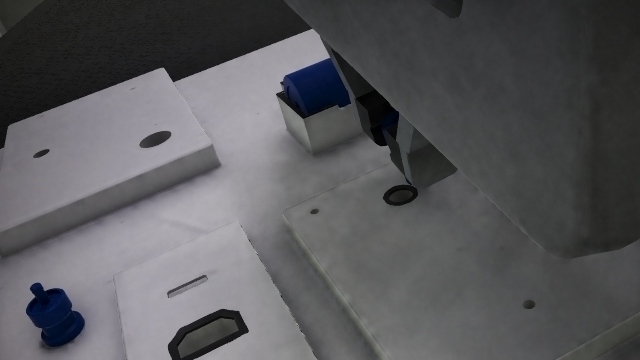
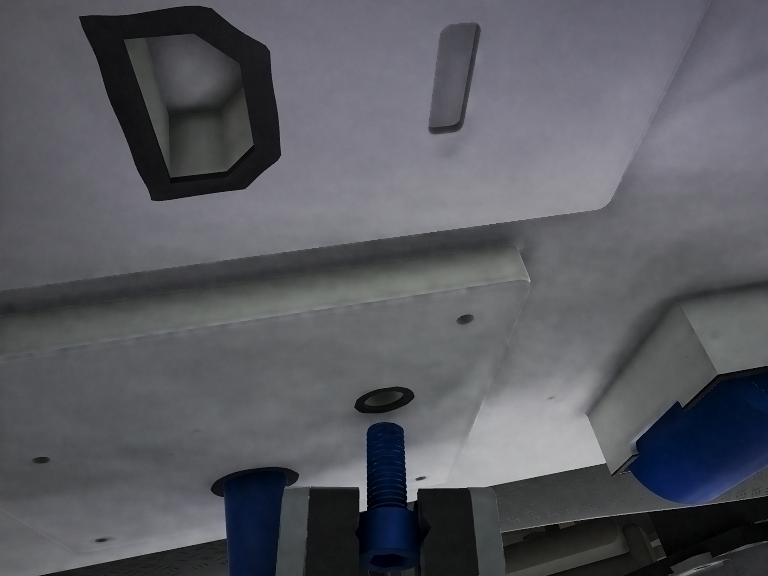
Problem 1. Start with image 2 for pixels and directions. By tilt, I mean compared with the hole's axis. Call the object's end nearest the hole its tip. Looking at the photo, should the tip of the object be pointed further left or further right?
It should be pointed further left.
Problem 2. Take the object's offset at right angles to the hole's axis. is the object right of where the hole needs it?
no
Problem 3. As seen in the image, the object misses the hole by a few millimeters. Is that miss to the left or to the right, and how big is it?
To the left, 1 mm
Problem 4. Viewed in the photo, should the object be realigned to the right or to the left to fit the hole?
Right
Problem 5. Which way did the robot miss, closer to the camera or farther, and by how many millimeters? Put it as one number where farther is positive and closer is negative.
+8 mm
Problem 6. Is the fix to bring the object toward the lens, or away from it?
Toward the lens, 8 mm.
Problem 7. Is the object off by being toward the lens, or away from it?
Away from the lens, 8 mm.
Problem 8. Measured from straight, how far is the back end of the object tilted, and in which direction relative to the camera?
10°, toward the camera
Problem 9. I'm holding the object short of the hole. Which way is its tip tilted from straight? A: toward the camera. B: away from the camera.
B
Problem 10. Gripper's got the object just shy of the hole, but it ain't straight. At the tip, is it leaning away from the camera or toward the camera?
Away
